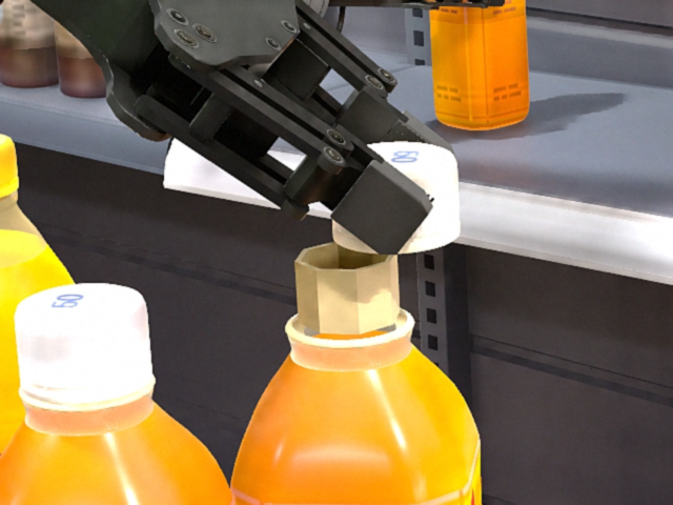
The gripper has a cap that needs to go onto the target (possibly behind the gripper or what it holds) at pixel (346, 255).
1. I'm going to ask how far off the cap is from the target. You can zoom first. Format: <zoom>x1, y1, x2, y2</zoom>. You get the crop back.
<zoom>220, 30, 580, 390</zoom>
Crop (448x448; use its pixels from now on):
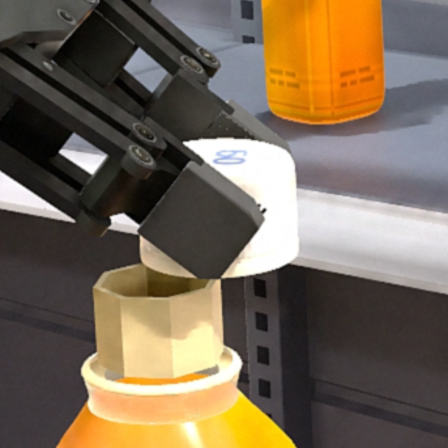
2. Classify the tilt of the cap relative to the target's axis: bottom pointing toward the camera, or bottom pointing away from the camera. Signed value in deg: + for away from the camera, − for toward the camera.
+1
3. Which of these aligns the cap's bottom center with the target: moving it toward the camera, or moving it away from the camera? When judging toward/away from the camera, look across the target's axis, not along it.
Away
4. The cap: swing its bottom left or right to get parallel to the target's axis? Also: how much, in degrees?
0°
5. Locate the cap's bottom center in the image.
(219, 254)
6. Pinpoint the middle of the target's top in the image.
(156, 280)
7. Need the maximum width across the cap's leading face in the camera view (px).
158 px
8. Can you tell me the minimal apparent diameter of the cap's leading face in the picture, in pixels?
49 px
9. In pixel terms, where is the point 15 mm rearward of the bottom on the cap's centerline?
(216, 184)
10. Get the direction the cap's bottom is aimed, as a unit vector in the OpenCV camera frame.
[0.05, 0.95, 0.31]
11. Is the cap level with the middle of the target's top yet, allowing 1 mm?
No
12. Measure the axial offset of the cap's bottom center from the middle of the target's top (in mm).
5.6 mm
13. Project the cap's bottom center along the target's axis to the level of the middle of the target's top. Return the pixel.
(220, 280)
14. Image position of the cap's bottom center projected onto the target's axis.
(155, 254)
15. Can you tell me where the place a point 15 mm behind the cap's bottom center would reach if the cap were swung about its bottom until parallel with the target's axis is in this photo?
(216, 184)
